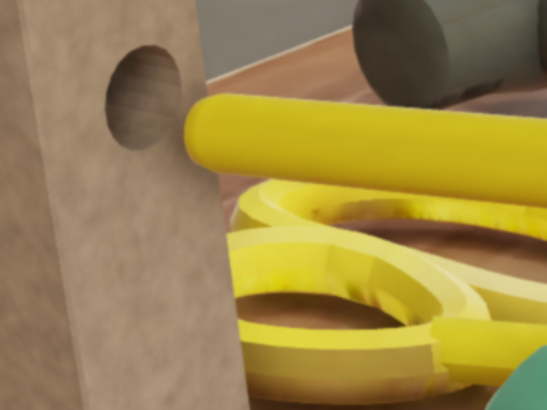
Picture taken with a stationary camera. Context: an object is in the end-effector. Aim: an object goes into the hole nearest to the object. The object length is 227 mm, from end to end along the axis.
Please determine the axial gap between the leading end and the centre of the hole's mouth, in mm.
8.0

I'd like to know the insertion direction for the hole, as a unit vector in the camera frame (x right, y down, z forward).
[-0.75, -0.19, 0.63]

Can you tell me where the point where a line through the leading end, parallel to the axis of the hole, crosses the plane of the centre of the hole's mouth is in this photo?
x=142, y=118

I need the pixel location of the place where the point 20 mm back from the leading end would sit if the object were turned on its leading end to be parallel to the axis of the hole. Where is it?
x=355, y=166

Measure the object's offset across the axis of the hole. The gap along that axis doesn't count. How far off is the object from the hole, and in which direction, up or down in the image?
2.1 mm down

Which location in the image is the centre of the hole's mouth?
x=143, y=97

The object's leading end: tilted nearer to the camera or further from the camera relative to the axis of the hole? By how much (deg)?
1.0 degrees further

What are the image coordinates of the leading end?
x=200, y=131

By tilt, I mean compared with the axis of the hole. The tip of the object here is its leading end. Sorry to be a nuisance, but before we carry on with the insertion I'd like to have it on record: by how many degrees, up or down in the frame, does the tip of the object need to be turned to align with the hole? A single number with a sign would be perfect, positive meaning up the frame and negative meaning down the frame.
+5.3°
